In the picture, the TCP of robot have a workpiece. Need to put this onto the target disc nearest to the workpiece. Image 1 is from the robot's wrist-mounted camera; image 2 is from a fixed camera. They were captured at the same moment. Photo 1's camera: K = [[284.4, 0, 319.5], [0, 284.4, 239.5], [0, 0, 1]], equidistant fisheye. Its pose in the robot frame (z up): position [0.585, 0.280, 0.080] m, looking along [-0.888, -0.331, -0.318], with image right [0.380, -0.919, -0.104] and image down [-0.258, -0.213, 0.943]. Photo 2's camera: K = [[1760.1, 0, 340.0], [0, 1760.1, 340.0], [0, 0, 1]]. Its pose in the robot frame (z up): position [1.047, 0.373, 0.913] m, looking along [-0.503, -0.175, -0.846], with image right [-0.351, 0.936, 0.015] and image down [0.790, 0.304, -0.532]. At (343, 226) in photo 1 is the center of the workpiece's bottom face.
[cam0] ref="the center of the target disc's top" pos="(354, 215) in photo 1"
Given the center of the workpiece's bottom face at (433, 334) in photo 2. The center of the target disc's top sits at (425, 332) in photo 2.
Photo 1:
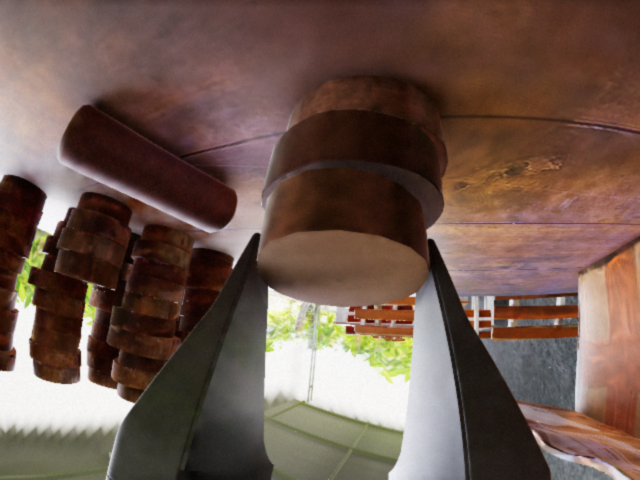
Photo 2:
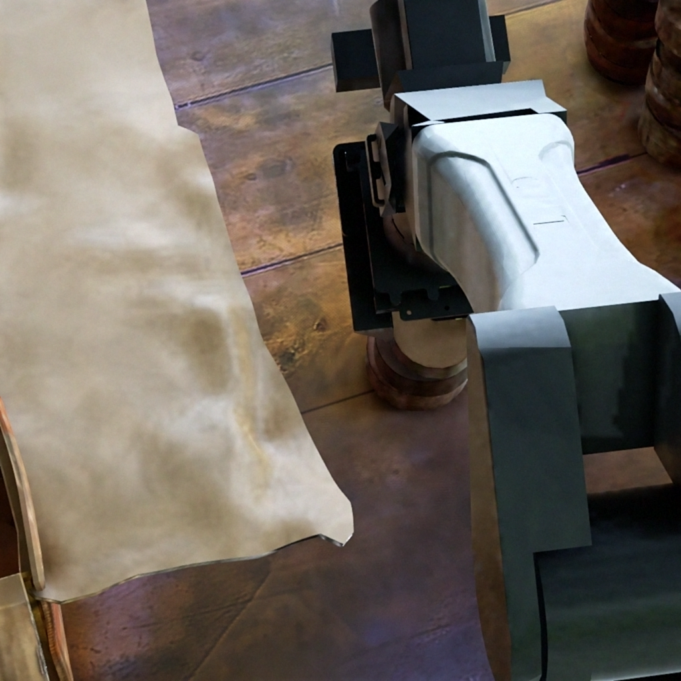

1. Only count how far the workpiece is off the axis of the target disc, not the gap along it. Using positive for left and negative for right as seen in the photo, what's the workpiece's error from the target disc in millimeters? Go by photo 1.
+3.6 mm
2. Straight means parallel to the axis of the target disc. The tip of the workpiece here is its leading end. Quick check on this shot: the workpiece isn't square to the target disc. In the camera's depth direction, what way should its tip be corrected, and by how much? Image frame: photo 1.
Toward the camera, 10.3°
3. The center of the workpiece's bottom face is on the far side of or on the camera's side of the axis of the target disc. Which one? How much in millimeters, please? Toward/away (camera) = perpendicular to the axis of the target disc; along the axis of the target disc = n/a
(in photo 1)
Camera's side, 6.0 mm
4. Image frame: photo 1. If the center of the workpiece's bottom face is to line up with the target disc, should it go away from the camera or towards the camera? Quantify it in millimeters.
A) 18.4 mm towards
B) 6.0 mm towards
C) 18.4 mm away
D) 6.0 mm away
D
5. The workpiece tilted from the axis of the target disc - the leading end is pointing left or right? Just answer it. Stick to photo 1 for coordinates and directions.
Left
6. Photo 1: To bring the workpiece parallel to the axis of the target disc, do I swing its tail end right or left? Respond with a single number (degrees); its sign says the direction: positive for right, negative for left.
-1.8
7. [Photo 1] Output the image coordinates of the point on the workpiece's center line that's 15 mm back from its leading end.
(341, 269)
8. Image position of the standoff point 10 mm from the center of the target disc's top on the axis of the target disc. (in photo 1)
(353, 241)
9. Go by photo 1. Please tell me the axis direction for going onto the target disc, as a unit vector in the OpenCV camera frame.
[0.10, -0.94, 0.32]
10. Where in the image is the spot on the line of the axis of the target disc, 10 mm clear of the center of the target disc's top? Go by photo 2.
(426, 323)
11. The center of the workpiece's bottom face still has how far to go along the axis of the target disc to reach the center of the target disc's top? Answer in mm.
7.1 mm
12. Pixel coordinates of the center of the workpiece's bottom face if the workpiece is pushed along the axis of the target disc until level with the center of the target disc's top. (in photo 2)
(432, 340)
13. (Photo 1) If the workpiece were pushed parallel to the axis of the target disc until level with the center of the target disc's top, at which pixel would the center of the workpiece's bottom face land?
(345, 207)
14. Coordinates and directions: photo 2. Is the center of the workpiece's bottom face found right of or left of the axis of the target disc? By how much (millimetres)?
Right, 4.8 mm
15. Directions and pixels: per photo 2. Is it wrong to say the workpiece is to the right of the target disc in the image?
No
